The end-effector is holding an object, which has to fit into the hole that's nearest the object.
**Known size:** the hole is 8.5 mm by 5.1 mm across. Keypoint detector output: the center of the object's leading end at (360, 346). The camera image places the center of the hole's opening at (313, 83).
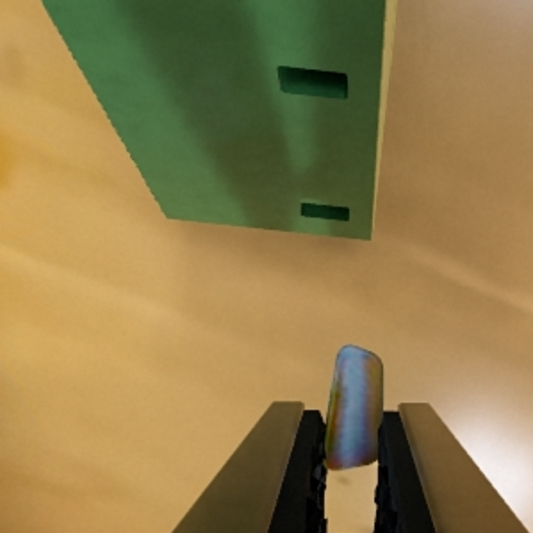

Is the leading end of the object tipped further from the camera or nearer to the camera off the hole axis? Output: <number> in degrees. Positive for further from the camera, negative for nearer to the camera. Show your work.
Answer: If it were straight, the object would be seen about 75° from end-on
It's seen about 82° from end-on
Its tail end leans 82 - 75 = 7° further from the camera, so its leading end points nearer to the camera
Answer: -7
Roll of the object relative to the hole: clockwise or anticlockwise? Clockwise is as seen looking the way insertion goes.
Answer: clockwise
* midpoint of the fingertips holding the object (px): (350, 494)
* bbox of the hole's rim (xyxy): [276, 65, 348, 99]
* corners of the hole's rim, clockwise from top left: (276, 65), (347, 73), (348, 99), (280, 92)
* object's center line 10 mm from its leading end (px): (351, 429)
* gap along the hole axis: 31.4 mm
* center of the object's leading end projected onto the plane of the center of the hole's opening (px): (386, 94)
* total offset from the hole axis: 9.0 mm
